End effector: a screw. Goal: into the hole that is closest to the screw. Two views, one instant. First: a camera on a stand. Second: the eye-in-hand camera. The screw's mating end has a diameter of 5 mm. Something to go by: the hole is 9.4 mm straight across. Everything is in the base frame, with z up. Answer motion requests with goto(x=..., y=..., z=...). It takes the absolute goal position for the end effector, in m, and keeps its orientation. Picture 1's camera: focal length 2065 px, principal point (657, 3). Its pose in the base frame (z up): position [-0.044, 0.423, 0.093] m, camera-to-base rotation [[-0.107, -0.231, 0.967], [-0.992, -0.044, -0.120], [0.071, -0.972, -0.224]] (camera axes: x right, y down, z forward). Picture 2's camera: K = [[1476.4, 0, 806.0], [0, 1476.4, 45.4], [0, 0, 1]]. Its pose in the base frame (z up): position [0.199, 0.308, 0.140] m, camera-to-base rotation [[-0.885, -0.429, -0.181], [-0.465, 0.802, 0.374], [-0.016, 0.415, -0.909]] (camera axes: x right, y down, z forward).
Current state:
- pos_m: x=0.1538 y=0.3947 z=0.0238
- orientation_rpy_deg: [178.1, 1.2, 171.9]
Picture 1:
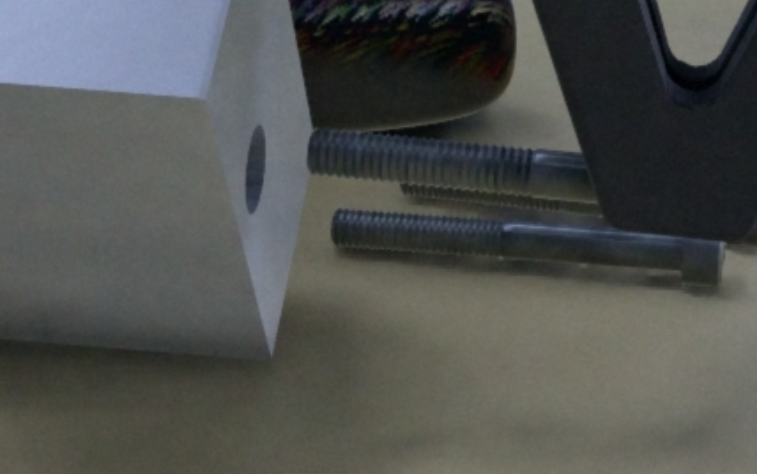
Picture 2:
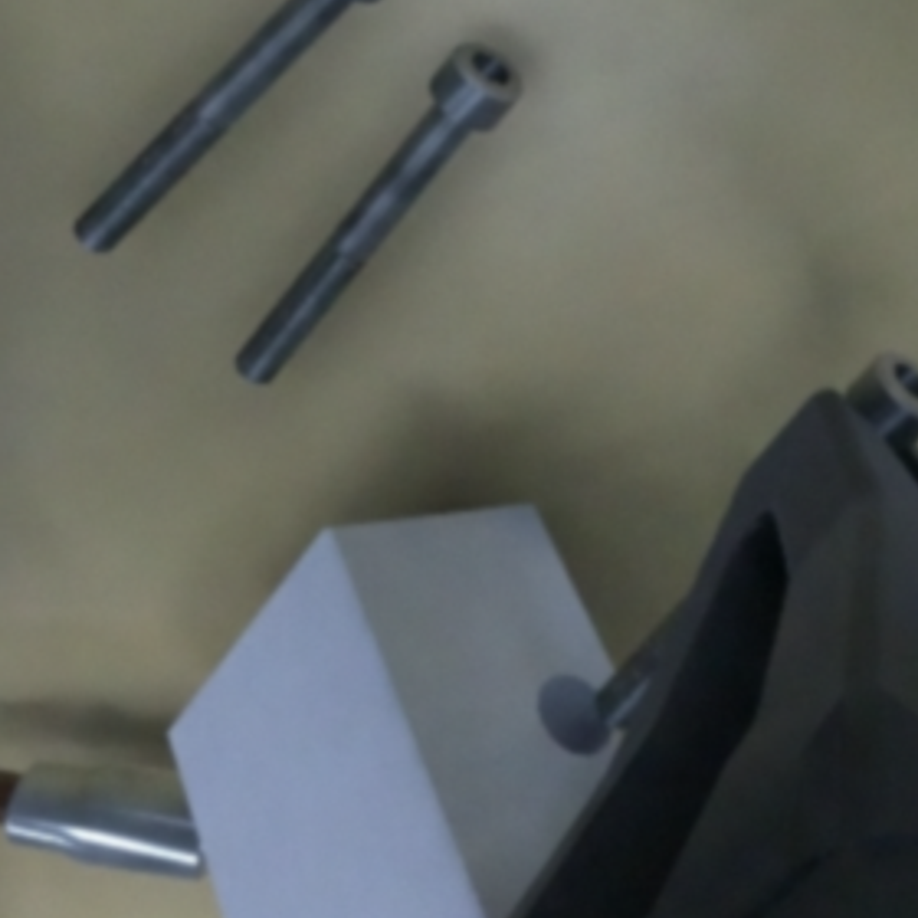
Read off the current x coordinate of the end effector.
0.1538
